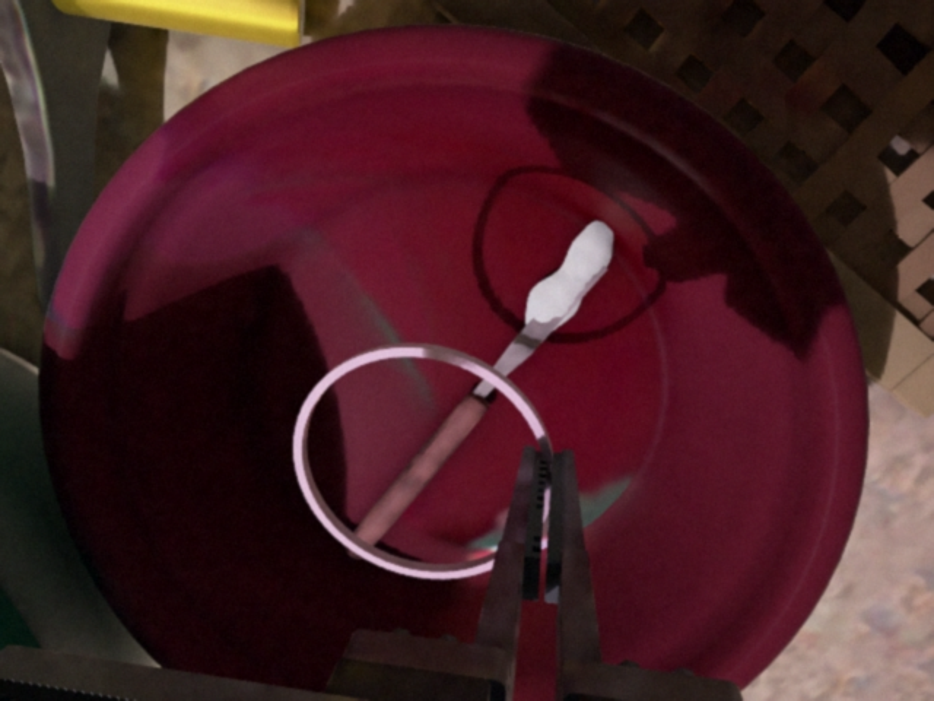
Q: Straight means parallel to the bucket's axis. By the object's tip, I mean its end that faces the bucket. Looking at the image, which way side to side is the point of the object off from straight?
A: Right
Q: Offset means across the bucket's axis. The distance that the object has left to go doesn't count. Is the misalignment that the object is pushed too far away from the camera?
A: No
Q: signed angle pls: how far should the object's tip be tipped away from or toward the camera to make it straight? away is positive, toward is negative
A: +5°
